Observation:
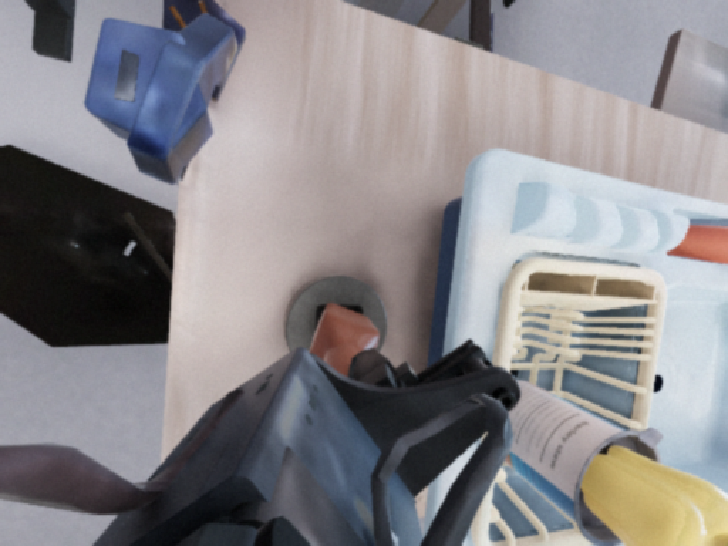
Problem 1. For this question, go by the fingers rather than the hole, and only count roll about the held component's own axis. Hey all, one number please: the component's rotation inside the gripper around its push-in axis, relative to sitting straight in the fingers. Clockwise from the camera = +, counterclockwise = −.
-33°
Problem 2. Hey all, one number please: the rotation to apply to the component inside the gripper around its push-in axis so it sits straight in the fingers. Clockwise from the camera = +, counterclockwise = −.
33°
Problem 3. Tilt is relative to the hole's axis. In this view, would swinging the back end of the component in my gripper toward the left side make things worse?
Yes
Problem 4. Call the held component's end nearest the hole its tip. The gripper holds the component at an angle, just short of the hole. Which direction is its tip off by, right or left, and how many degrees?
Right, 13 degrees
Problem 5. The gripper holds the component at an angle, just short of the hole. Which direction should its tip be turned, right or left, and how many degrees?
Left, 13 degrees
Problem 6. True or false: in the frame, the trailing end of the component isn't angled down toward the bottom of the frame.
False
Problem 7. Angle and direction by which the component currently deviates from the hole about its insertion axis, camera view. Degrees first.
18° clockwise
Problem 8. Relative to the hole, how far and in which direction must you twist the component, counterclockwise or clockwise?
Twist it 18° counterclockwise.
